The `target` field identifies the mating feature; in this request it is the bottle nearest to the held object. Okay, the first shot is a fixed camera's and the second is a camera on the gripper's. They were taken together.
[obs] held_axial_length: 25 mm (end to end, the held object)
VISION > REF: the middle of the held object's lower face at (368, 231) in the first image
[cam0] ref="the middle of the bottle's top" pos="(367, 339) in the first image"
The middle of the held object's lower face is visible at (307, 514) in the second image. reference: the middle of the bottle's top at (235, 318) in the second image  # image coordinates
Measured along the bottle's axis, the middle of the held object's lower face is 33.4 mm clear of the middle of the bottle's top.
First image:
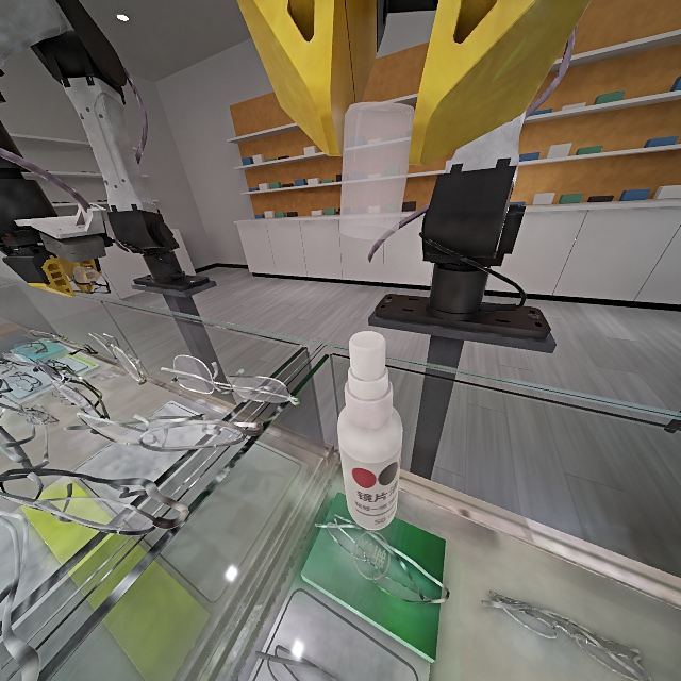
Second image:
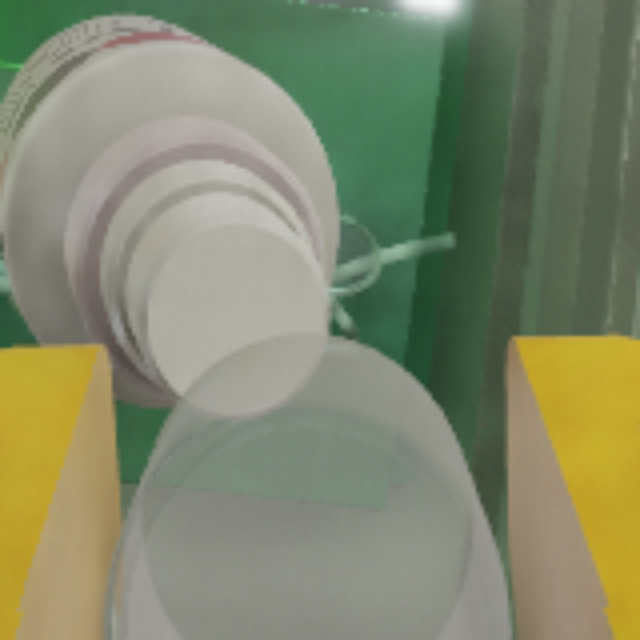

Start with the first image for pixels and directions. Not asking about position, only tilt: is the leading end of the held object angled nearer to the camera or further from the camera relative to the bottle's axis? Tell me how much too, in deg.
Further, 6°

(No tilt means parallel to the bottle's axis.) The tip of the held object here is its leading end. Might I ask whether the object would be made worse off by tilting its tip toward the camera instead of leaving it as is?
No

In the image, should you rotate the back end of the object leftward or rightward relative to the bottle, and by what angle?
Leftward, 7°

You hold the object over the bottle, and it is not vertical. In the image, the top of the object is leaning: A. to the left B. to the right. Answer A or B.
B

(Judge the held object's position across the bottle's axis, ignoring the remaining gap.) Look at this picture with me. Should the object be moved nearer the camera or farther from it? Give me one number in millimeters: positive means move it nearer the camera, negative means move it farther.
+3.6 mm

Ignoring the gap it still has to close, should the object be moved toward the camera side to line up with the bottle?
Yes
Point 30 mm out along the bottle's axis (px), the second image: (295, 418)
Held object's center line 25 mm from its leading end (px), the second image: (306, 629)
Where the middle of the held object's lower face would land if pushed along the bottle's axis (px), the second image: (236, 380)
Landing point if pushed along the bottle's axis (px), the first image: (368, 333)
